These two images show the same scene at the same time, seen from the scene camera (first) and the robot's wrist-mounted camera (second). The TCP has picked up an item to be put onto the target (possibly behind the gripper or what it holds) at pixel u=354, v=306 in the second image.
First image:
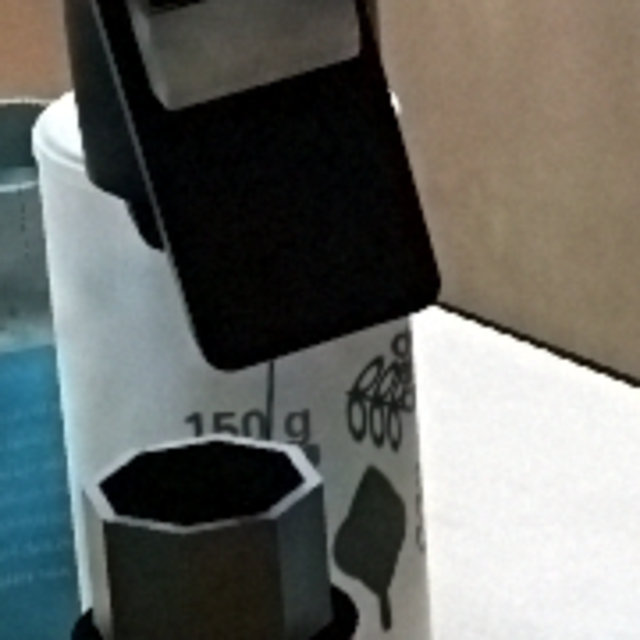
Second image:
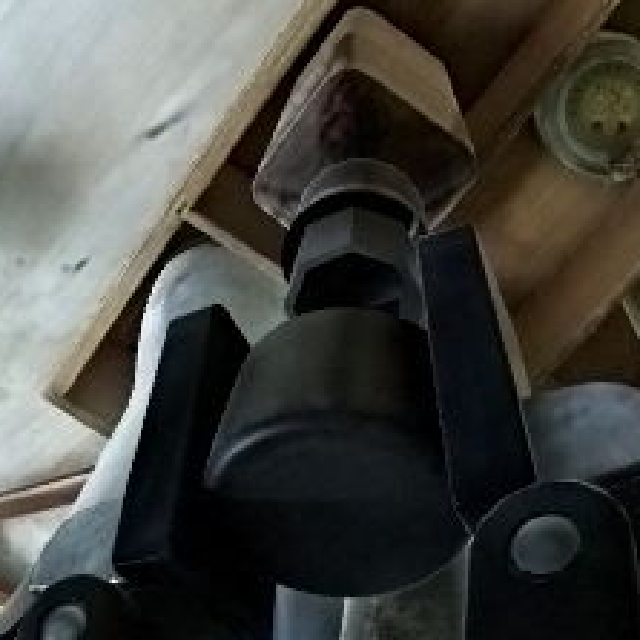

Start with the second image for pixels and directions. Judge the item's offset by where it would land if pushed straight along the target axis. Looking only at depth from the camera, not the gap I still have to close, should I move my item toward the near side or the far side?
Toward the far side.
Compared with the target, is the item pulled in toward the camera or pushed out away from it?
Pulled in
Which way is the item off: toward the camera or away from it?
Toward the camera, 5.9 mm.
